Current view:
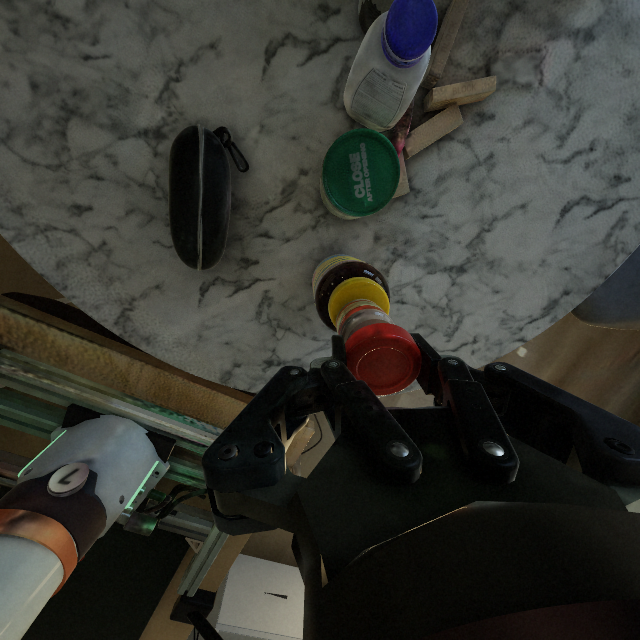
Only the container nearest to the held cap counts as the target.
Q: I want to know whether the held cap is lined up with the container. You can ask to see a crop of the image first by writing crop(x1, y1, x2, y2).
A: crop(290, 270, 450, 430)
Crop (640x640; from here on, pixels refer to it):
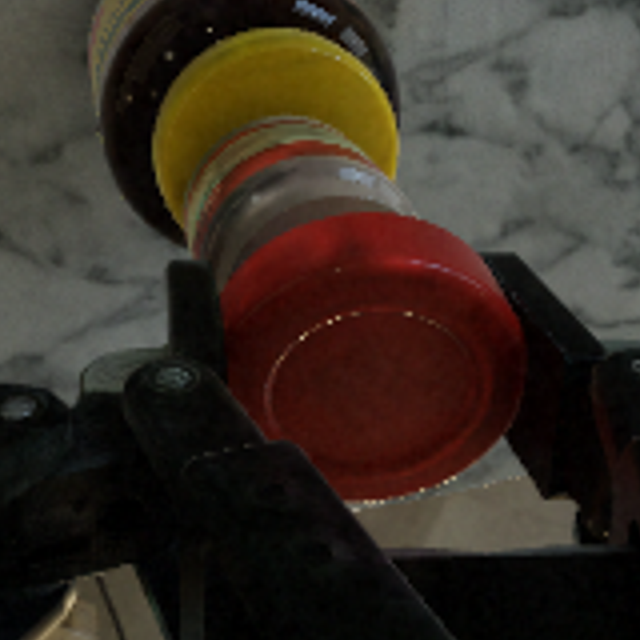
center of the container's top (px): (332, 298)
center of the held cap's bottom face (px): (353, 335)
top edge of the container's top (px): (339, 194)
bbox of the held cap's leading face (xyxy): [208, 212, 502, 442]
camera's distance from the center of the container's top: 19.5 cm
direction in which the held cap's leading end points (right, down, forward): [0.02, -0.51, 0.86]
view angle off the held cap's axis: 39.3°
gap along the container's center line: 32.6 mm
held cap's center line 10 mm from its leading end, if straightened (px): (372, 365)
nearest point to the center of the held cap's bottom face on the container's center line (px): (385, 382)
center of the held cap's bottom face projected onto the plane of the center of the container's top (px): (305, 257)
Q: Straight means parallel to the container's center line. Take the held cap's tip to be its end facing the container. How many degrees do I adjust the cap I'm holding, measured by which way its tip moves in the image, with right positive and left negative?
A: -4.0°
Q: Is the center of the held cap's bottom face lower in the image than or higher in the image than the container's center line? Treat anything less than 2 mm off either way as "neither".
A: higher
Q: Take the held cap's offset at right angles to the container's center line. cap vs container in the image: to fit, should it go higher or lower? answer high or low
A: low
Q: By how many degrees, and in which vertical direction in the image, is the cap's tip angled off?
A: 12.7° up
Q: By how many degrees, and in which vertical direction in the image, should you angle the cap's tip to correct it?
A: 12.7° down
